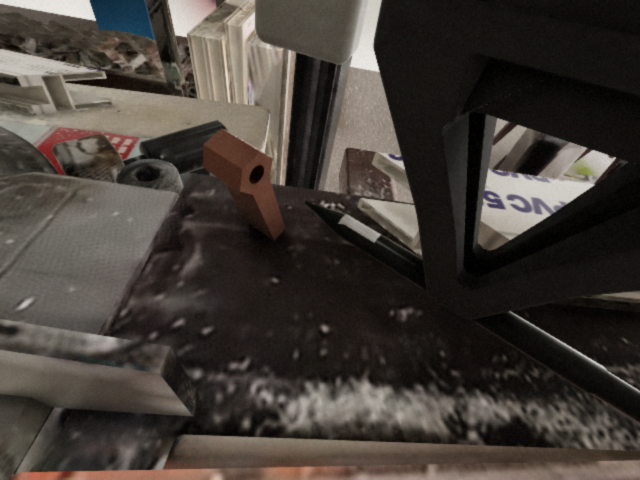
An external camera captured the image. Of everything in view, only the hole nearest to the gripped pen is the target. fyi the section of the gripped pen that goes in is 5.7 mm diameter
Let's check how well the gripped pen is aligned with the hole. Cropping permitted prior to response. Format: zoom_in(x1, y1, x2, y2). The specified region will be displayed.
zoom_in(200, 150, 360, 310)
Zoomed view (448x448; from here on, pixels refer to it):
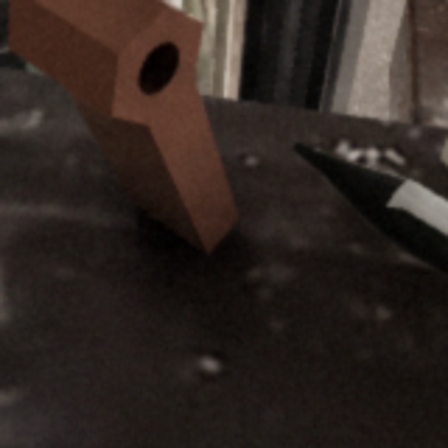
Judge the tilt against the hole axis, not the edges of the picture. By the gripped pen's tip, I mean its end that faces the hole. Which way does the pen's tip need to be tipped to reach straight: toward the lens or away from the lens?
Toward the lens, by 4°.
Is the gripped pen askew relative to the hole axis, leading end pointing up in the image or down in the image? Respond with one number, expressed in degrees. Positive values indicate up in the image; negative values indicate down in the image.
-1
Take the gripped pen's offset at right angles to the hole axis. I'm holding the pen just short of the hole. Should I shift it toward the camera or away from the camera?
I should shift it toward the camera.
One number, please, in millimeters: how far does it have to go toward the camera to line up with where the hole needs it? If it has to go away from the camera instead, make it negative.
+9.5 mm
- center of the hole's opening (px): (159, 69)
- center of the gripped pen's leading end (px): (295, 146)
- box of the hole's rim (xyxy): [138, 42, 179, 95]
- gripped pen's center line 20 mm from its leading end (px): (409, 216)
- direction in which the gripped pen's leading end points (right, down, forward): [-0.78, -0.51, 0.36]
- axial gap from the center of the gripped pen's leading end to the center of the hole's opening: 19.5 mm
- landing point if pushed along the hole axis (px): (193, 81)
